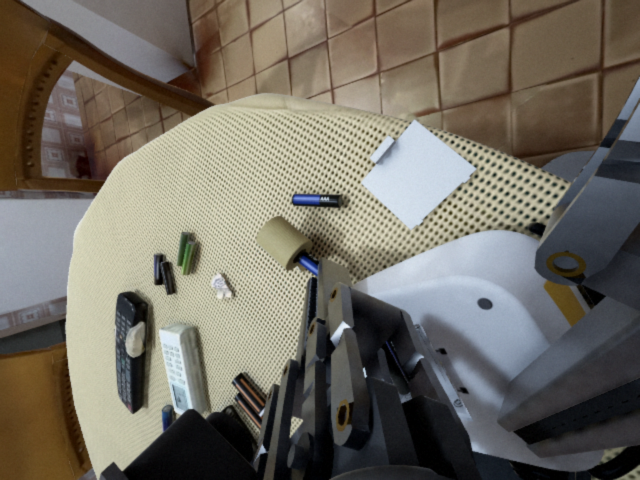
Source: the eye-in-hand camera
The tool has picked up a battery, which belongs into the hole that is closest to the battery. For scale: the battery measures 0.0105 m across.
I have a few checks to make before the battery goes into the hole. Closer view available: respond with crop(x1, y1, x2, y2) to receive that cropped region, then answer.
crop(260, 220, 360, 320)
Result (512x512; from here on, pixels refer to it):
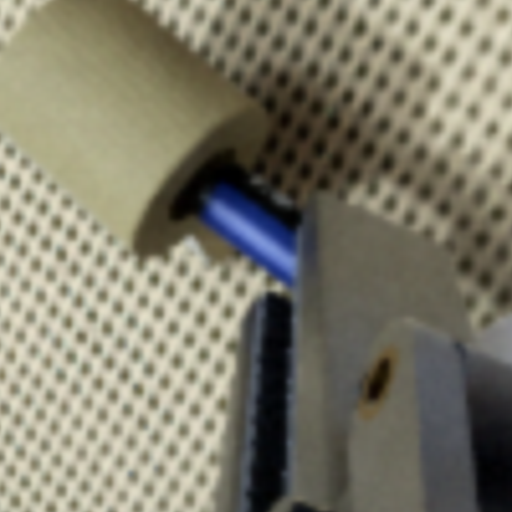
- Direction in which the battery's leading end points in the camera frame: [-0.78, -0.54, 0.32]
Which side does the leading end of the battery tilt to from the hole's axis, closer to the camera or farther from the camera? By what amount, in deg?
2° farther
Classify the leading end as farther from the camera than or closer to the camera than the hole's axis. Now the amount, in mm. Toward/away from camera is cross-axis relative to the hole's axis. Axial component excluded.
Hard to tell from this view: somewhere between 8 mm closer and 3 mm farther. I'd look again from closer, or from another side.
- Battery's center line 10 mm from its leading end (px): [265, 226]
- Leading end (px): [214, 188]
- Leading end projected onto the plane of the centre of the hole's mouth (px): [206, 181]
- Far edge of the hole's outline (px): [213, 194]
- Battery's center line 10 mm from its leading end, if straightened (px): [263, 230]
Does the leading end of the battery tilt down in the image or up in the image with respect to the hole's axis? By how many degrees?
4° down
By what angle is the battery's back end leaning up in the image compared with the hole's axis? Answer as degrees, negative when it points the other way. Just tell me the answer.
4
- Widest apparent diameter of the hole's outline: 96 px
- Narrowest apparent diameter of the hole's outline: 29 px
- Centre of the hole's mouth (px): [203, 184]
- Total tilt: 5°
